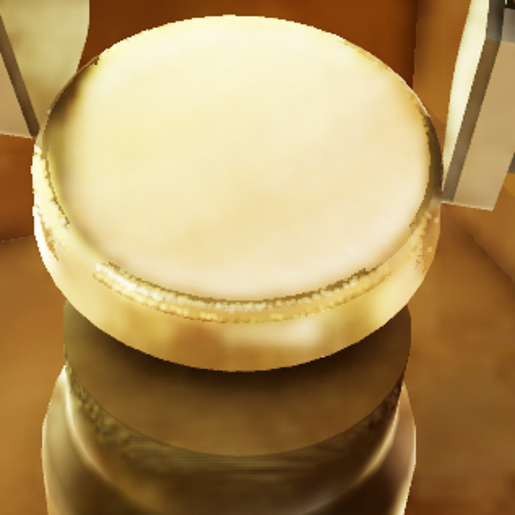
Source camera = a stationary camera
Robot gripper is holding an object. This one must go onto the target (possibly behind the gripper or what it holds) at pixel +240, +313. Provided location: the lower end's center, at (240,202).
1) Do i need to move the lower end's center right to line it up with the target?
Yes
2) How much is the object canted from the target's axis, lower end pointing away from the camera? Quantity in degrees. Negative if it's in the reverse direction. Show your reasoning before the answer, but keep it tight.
Lower end at (240,202)
10 mm back along its center line: (242,149)
If it were straight, that would be at (244,140)
The difference has a component of 8.0 px towards the camera
At about 5.09 px/mm, that's 8.0 / 5.09 = 1.6 mm
Its top leans asin(1.6 / 10) = 9° that way, so its lower end points away from the camera
Answer: +9
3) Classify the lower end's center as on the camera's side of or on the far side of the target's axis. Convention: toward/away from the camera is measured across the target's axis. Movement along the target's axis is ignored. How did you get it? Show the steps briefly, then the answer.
Lower end at (240,202), target at (240,313)
Gap along the axis ≈ 8.2 mm
Pushed straight on, it lands at (238,248)
Its miss has a component of 64.5 px away from the camera
Scale that way ≈ 5.5 px/mm
Offset = 64.5 / 5.5 = 11.7 mm
Answer: Far side
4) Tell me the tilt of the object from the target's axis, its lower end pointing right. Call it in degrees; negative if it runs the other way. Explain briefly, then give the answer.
Lower end at (240,202)
10 mm back along its center line: (242,149)
If it were straight, that would be at (244,140)
The difference has a component of 1.6 px left
At about 8.26 px/mm, that's 1.6 / 8.26 = 0.2 mm
Its top leans asin(0.2 / 10) = 1° that way, so its lower end points right
Answer: +1
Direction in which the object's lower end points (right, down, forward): [-0.09, 0.64, 0.76]
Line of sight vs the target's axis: 43°
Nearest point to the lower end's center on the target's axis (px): (243,266)
